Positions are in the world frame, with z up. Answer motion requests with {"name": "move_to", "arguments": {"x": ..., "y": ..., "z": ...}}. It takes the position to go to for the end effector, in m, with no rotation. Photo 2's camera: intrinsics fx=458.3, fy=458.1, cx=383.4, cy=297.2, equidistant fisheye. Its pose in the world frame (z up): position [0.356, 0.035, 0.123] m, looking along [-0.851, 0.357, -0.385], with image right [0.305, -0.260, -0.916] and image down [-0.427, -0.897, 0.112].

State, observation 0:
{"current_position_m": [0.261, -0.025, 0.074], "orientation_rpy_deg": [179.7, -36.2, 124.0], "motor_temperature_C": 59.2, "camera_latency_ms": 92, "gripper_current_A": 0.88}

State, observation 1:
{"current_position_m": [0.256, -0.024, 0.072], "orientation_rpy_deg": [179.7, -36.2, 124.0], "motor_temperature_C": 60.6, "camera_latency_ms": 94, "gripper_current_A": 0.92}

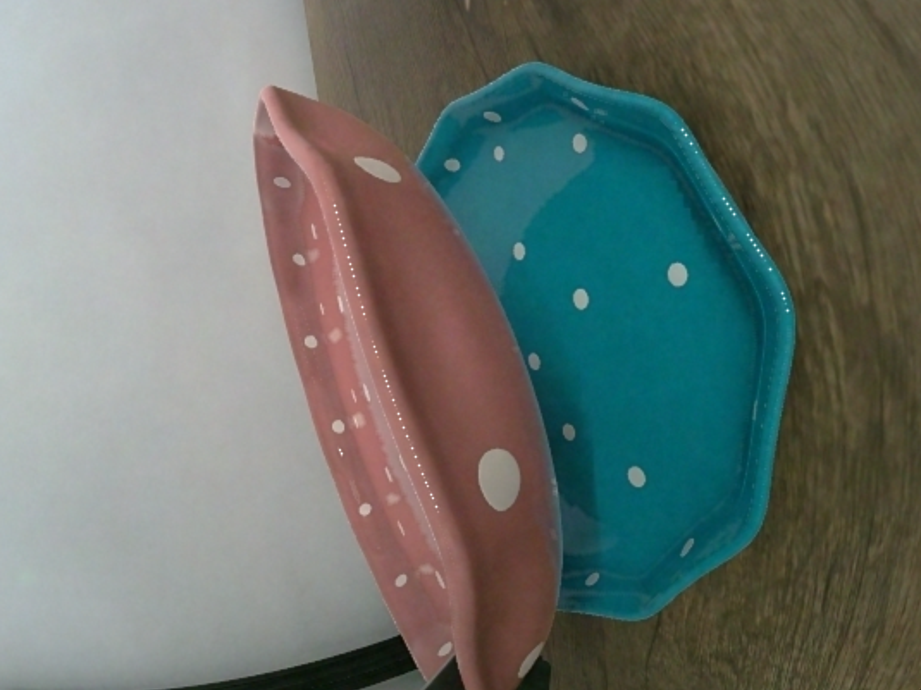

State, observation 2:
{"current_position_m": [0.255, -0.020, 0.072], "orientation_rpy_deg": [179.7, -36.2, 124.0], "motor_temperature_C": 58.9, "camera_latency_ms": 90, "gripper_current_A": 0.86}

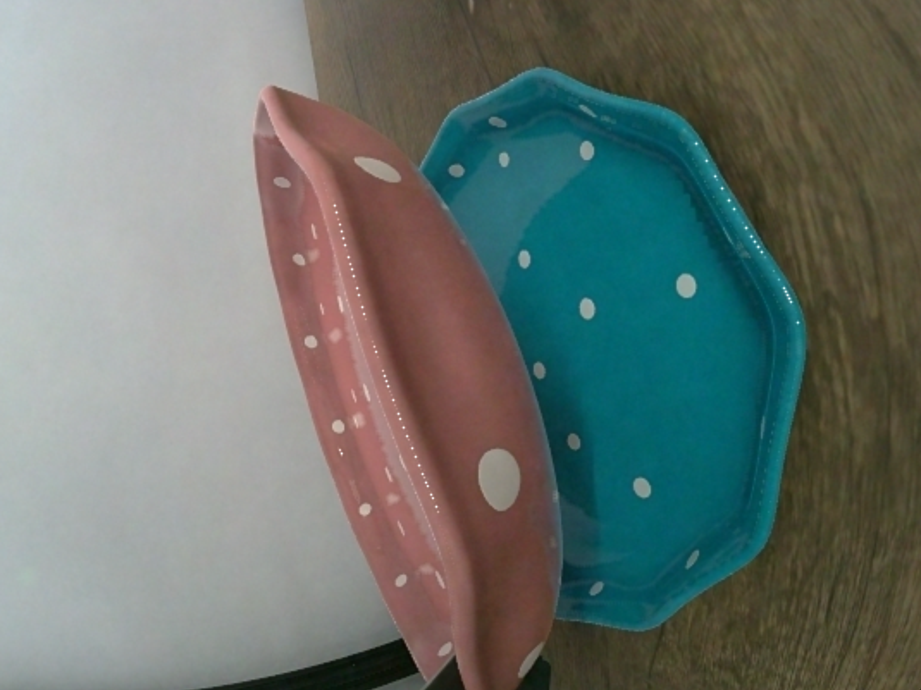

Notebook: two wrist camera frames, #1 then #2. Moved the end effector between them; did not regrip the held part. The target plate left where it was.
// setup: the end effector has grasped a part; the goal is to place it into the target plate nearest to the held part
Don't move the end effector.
{"name": "move_to", "arguments": {"x": 0.255, "y": -0.020, "z": 0.072}}
